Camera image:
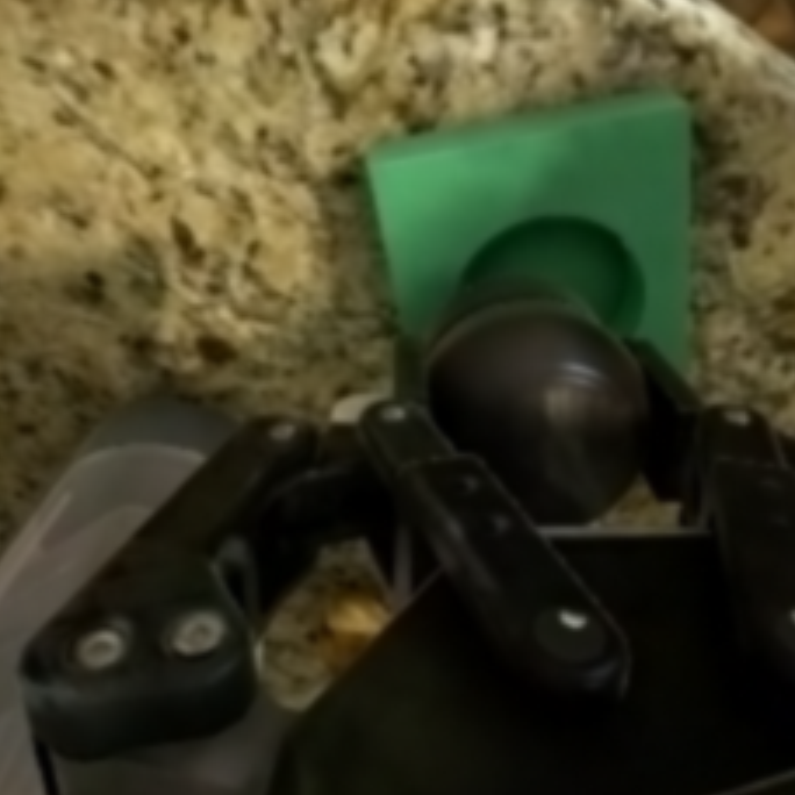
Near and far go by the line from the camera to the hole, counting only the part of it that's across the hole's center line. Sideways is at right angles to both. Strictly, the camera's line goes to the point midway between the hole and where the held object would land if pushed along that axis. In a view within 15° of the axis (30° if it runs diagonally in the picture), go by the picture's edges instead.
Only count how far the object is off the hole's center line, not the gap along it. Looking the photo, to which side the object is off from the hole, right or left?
Left
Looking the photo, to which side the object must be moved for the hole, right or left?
Right
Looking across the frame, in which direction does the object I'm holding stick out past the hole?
To the left.
